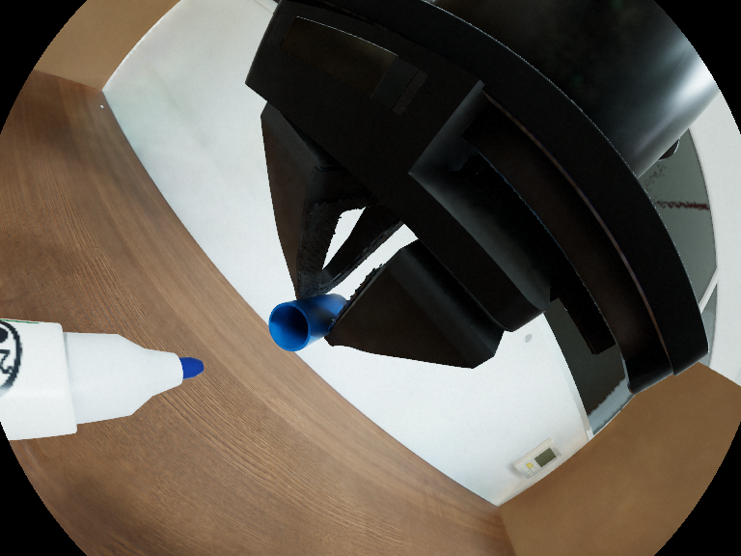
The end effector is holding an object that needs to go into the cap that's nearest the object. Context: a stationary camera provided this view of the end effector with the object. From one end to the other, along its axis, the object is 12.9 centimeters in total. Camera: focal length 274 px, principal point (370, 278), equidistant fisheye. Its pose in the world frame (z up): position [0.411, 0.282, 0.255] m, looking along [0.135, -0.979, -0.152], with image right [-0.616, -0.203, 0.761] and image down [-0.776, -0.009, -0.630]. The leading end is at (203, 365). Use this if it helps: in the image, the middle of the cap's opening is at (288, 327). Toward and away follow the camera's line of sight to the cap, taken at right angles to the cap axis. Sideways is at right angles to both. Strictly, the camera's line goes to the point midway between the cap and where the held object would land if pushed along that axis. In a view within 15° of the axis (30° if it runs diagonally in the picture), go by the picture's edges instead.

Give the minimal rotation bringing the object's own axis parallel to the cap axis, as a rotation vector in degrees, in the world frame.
[0, 1, 11]
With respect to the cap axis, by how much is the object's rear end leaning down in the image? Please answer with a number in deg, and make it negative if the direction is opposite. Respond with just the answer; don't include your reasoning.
-10
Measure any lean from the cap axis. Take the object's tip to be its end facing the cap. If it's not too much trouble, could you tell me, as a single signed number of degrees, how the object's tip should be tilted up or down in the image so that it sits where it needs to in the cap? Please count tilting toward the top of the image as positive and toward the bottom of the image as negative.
+10°
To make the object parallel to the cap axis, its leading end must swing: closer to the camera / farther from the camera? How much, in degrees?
farther, 3°
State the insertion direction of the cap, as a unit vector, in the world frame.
[0.00, -1.00, 0.06]
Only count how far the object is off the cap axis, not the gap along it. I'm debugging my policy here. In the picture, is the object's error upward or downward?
Downward
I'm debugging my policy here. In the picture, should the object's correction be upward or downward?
Upward
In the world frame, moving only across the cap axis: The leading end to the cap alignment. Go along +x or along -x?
+x
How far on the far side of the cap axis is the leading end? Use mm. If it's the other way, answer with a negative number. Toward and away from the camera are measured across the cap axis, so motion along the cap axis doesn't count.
-0.9
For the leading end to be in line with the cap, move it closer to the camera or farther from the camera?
farther
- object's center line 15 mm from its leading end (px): (133, 373)
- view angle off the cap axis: 34°
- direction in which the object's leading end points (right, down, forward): [0.36, 0.11, 0.93]
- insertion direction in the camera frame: [0.25, -0.03, 0.97]
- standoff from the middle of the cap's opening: 35.8 mm
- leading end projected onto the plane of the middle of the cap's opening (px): (292, 330)
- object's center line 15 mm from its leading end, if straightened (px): (140, 388)
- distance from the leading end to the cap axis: 1.7 mm
